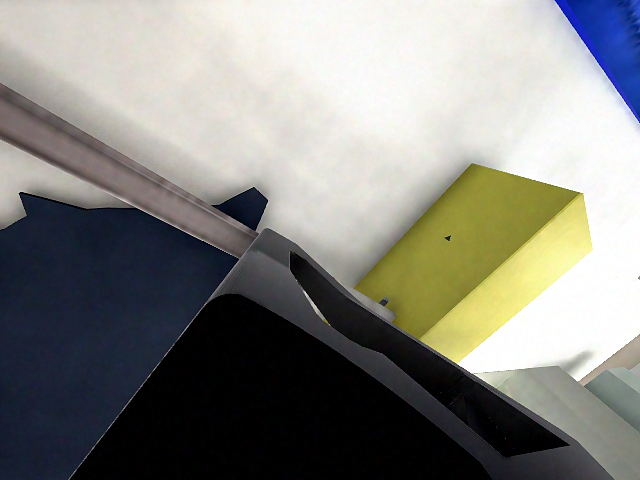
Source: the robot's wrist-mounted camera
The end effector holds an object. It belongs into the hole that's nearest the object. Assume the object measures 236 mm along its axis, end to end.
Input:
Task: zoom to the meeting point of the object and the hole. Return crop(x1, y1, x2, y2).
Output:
crop(350, 290, 450, 390)
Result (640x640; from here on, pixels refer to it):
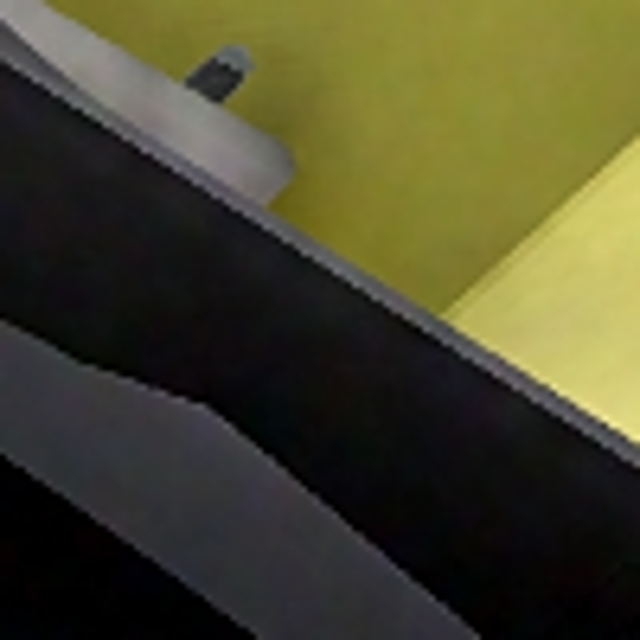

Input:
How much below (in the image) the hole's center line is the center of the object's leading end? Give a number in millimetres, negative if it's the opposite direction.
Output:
+4.6

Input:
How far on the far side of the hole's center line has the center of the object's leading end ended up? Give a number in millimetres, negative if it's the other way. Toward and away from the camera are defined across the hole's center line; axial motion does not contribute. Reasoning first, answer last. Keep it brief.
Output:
Leading end at (250, 204), hole at (186, 107)
Gap along the axis ≈ 0.3 mm
Pushed straight in, it lands at (252, 205)
Its miss has a component of 99.0 px closer to the camera
Scale that way ≈ 10.76 px/mm
Offset = 99.0 / 10.76 = 9.2 mm
So: -9.2

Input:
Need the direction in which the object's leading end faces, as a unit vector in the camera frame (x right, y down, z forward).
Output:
[0.73, 0.49, 0.49]
